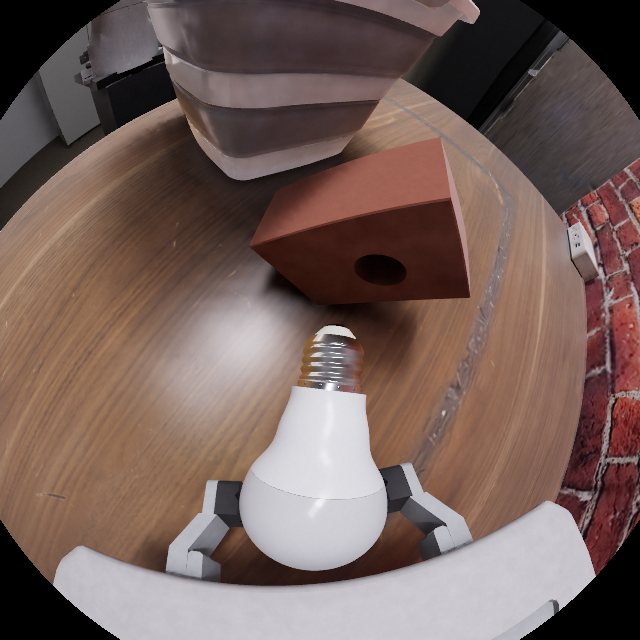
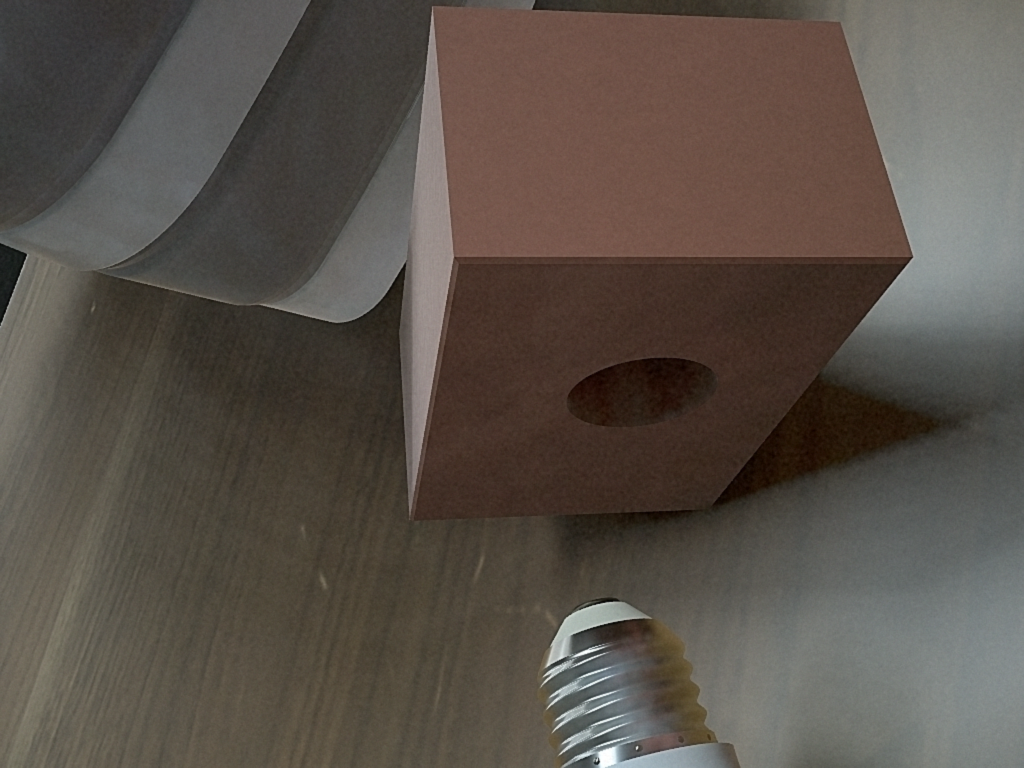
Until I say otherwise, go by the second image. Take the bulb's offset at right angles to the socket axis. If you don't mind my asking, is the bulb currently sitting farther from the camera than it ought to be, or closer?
farther
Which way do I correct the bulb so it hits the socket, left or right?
right
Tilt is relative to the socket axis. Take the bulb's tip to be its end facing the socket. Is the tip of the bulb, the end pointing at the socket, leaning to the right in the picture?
No
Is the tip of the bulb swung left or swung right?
It's swung left.
